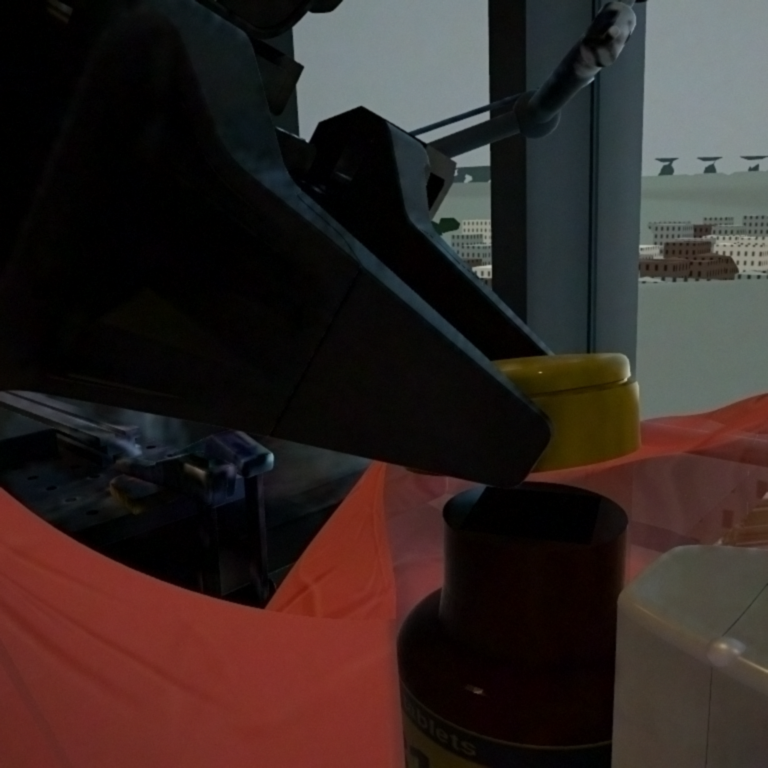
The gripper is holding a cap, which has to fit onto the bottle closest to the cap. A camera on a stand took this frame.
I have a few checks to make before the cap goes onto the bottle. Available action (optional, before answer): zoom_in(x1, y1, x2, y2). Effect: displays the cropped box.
zoom_in(310, 270, 750, 710)
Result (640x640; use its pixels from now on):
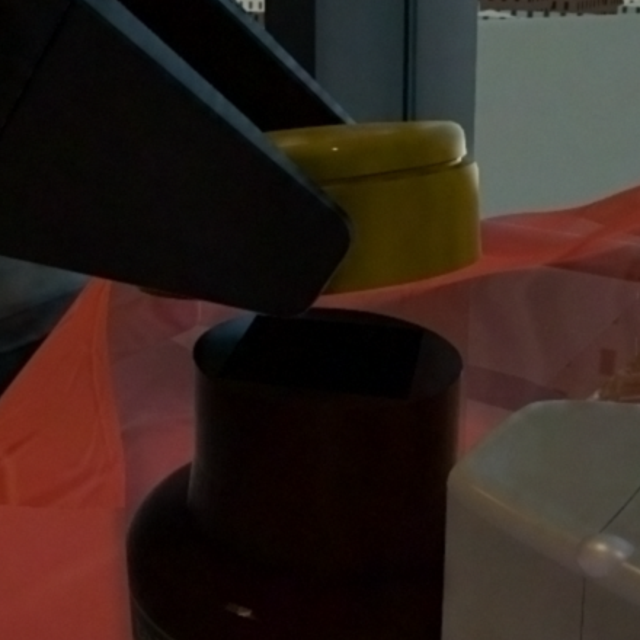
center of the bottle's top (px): (324, 352)
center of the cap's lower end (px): (303, 266)
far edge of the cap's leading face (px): (307, 242)
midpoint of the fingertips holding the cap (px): (364, 247)
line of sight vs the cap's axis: 81°
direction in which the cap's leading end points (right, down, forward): [0.12, 0.99, 0.04]
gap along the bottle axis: 11 mm
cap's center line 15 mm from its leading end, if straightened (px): (304, 140)
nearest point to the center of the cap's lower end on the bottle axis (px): (325, 267)

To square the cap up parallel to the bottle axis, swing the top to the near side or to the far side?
near side

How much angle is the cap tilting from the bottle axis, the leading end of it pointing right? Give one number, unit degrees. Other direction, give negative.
+7

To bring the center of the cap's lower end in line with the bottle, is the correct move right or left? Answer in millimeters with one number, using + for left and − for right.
-3

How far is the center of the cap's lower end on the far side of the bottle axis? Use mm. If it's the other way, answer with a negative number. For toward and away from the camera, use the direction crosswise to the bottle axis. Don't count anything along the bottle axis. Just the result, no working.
0
